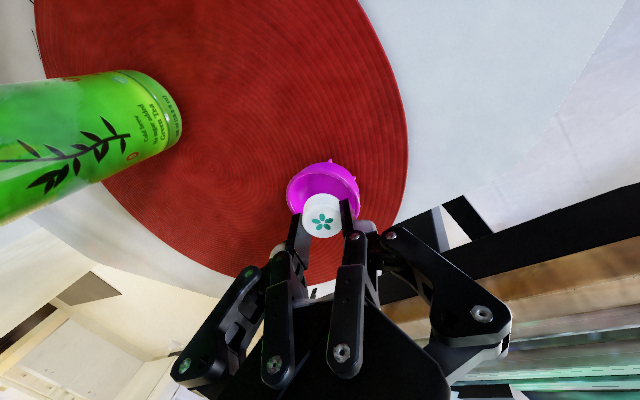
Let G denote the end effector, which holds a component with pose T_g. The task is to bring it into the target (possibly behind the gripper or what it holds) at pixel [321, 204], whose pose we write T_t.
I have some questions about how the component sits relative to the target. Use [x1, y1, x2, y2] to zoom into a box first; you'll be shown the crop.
[250, 130, 390, 270]
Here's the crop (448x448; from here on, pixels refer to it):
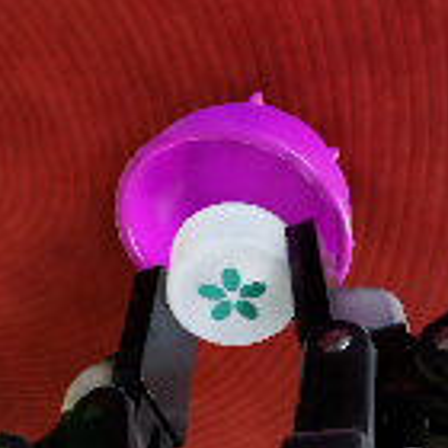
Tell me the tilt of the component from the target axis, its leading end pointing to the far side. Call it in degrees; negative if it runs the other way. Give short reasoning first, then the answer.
Leading end at (234, 255)
10 mm back along its center line: (233, 280)
If it were straight, that would be at (223, 280)
The difference has a component of 3.9 px to the near side
At about 3.31 px/mm, that's 3.9 / 3.31 = 1.2 mm
Its tail end leans asin(1.2 / 10) = 7° that way, so its leading end points to the far side
Answer: 7
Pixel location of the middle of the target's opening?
(228, 236)
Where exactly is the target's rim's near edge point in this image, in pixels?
(266, 149)
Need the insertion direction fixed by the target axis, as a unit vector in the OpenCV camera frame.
[0.26, -0.55, 0.79]
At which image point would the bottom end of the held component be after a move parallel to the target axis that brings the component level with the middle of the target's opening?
(240, 241)
